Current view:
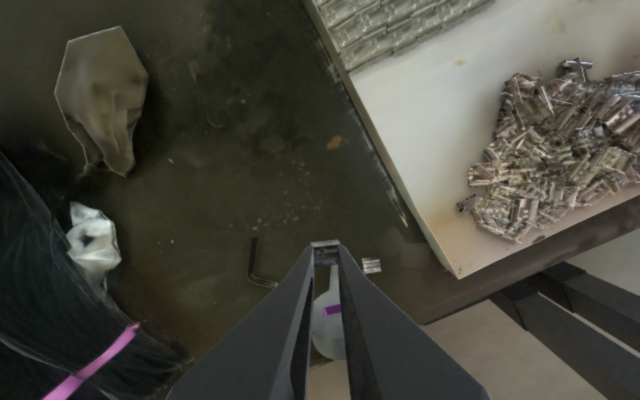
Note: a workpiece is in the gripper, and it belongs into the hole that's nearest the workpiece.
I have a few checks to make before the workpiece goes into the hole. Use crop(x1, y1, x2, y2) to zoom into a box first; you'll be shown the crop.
crop(250, 220, 380, 350)
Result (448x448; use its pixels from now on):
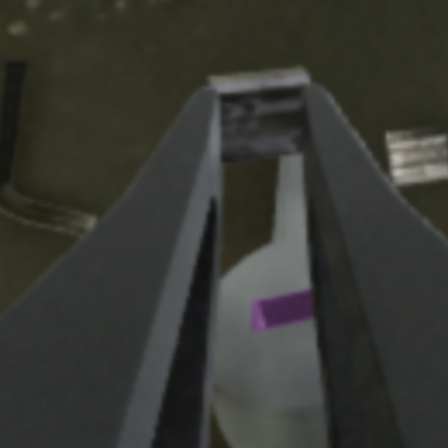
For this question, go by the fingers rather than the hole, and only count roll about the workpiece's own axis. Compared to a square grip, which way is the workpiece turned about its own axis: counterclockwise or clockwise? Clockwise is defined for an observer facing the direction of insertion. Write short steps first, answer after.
Across its leading end, its midline runs from (213, 160) to (307, 148)
Square in the fingers, that would run from (213, 155) to (309, 153)
So it's rolled about 11° counterclockwise
So: counterclockwise
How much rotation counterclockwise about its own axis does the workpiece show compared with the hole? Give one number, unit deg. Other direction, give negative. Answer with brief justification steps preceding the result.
Across its leading end, its midline runs from (213, 160) to (307, 148)
Matched to the hole, that would run from (213, 155) to (309, 154)
So it's rolled about 12° counterclockwise
So: 12
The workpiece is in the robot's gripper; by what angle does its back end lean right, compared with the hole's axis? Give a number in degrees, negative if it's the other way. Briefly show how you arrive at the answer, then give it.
Leading end at (261, 154)
10 mm back along its center line: (259, 96)
If it were straight, that would be at (243, 97)
The difference has a component of 15.3 px right
At about 6.42 px/mm, that's 15.3 / 6.42 = 2.4 mm
Its back end leans asin(2.4 / 10) = 14° that way, so its leading end points left
So: 14
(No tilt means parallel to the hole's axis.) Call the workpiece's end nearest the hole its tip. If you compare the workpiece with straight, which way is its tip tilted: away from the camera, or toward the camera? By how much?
Away from the camera, 4 degrees
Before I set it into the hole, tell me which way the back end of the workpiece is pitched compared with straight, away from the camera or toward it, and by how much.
Toward the camera by 4°
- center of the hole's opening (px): (308, 304)
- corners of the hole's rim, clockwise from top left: (258, 301), (358, 279), (362, 306), (257, 329)
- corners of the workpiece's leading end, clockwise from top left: (212, 153), (304, 142), (311, 155), (215, 167)
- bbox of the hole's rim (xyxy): [257, 279, 362, 329]
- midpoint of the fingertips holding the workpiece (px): (260, 116)
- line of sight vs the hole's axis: 52°
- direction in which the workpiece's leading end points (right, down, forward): [0.04, 0.98, 0.22]
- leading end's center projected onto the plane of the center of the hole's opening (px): (308, 306)
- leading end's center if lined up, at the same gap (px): (261, 153)
